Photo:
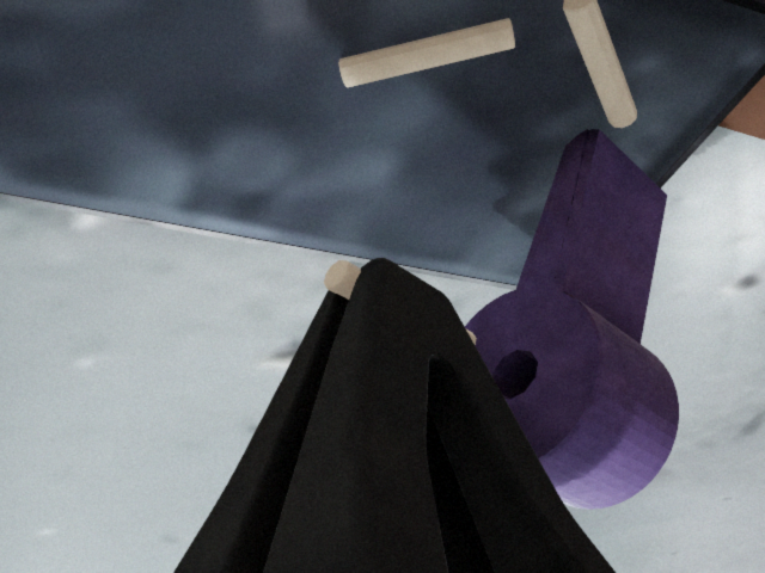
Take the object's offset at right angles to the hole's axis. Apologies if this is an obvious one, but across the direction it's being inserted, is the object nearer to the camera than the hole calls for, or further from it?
nearer
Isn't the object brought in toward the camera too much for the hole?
Yes
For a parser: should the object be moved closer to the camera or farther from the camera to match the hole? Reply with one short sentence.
It should be moved farther from the camera.
